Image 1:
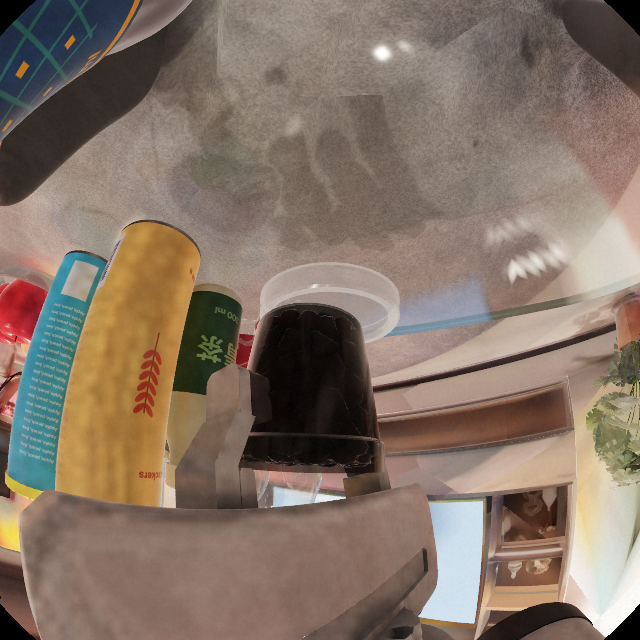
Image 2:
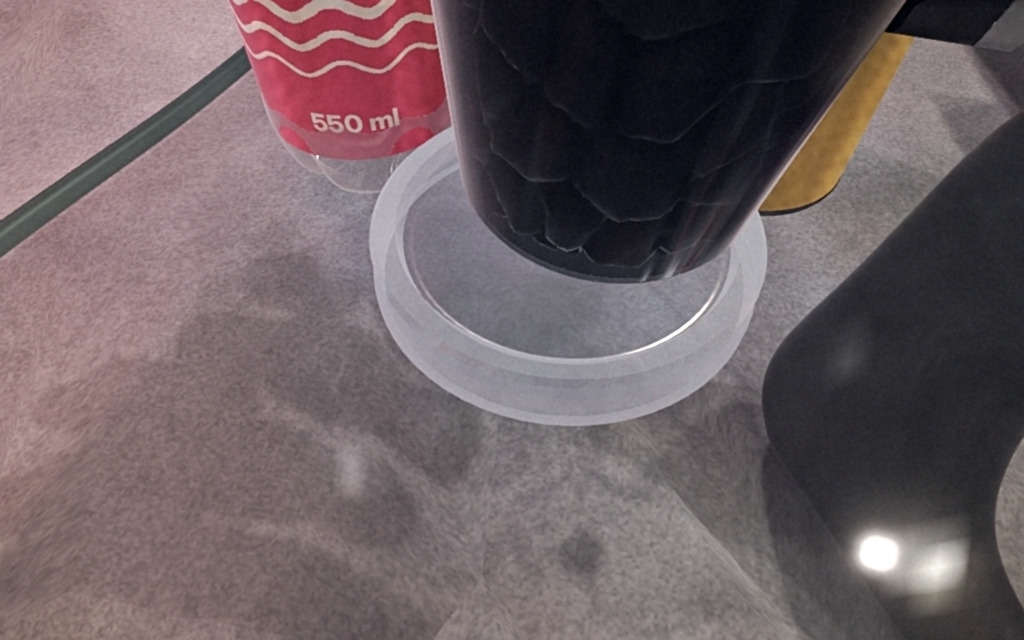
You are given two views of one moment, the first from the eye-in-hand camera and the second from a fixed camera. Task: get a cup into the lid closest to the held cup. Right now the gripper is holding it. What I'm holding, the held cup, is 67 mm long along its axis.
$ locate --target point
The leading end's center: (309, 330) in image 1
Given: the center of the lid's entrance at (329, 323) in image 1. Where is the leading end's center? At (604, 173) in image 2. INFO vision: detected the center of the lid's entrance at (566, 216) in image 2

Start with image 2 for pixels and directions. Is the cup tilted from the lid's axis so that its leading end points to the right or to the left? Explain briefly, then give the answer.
Leading end at (604, 173)
30 mm back along its center line: (641, 9)
If it were straight, that would be at (630, 3)
The difference has a component of 11.3 px to the right
At about 7.3 px/mm, that's 11.3 / 7.3 = 1.5 mm
Its rear end leans asin(1.5 / 30) = 3° that way, so its leading end points to the left
Final answer: left

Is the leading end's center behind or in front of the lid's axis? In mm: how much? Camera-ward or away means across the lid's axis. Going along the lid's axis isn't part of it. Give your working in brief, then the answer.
Image 2: leading end at (604, 173), lid at (566, 216)
Image 1: leading end at (309, 330), lid at (329, 323)
Let g be the gap along the axis, d the offset away from image 2's camera, and s the offset to the right in image 2
s ≈ 5.7 mm
In image 2 it looks 7.9 mm out along the axis: 0.73 g + 0.69 d - 0.02 s = 7.9
In image 1 it looks -9.6 mm across the axis (right is positive): -0.82 d - 0.57 s = -9.6
Solving: g = 3.7 mm, d = 7.7 mm
Final answer: 7.7 mm behind

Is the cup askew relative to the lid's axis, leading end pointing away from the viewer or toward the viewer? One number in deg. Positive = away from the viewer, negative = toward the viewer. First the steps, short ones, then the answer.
If it were straight, the cup would be seen about 51° from end-on
It's seen about 48° from end-on
Its rear end leans 51 - 48 = 3° toward the viewer, so its leading end points away from the viewer
Final answer: 3
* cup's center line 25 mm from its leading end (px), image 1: (308, 379)
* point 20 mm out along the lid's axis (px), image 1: (329, 362)
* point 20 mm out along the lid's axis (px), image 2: (576, 118)
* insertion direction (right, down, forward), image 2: [0.00, 0.60, 0.80]
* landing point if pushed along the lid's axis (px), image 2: (602, 189)
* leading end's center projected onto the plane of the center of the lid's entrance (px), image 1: (310, 323)

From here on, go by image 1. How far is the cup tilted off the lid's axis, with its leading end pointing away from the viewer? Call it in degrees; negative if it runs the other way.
4

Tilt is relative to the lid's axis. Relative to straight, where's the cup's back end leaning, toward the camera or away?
It's leaning toward the camera.
